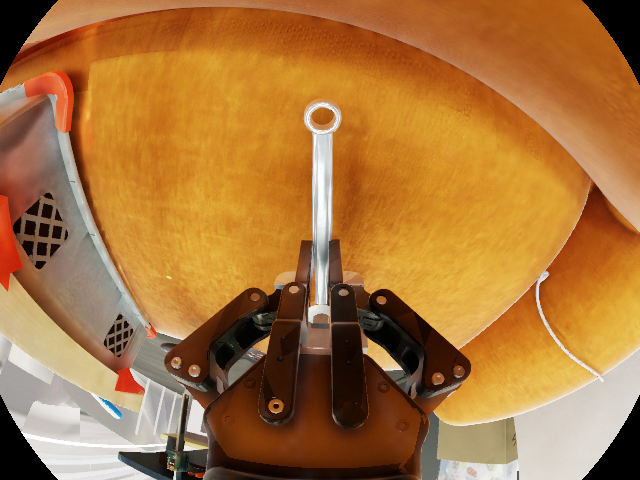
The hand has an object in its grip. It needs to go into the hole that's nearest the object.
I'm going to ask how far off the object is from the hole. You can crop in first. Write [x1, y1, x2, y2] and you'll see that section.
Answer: [270, 220, 430, 380]
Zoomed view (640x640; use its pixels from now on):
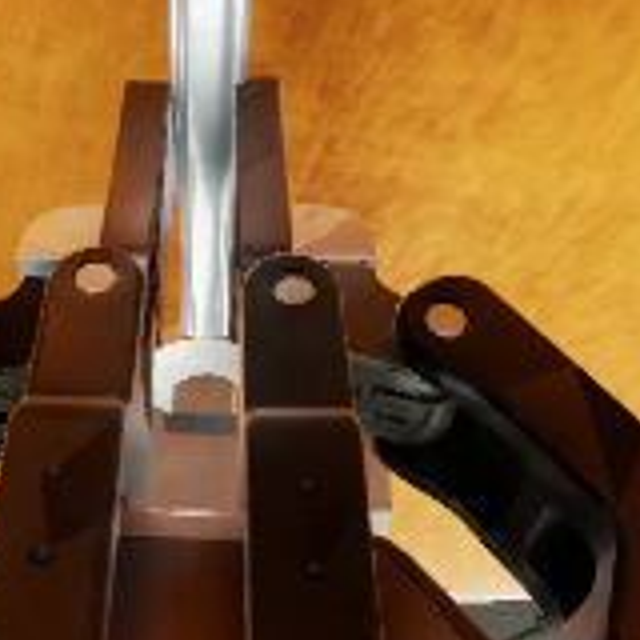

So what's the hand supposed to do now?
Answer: Swing the object's rear end 9° nearer to the camera, pivoting on its leading end. Turn it 3° clockwise, as seen from its rear end. Move the object 3.8 mm to the right and 9.3 mm further from the camera. Then slide it straight in.

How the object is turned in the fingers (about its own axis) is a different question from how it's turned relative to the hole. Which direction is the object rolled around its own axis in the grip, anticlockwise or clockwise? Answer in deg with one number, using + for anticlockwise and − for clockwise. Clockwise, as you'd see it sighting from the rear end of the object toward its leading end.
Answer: +3

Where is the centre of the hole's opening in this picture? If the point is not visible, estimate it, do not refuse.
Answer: x=223, y=424

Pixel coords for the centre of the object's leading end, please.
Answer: x=206, y=407

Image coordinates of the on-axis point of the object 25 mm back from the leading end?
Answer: x=207, y=335

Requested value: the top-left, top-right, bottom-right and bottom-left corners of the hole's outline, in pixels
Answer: x=163, y=412, x=284, y=414, x=284, y=435, x=162, y=433

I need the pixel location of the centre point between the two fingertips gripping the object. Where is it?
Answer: x=209, y=129

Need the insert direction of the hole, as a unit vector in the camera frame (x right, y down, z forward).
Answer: [0.03, 0.70, 0.71]

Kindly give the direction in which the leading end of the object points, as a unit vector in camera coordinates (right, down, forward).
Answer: [0.00, 0.81, 0.59]

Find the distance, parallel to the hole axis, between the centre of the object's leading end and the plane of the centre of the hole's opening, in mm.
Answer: 29.2 mm

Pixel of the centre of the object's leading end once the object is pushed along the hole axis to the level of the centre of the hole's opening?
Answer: x=208, y=459
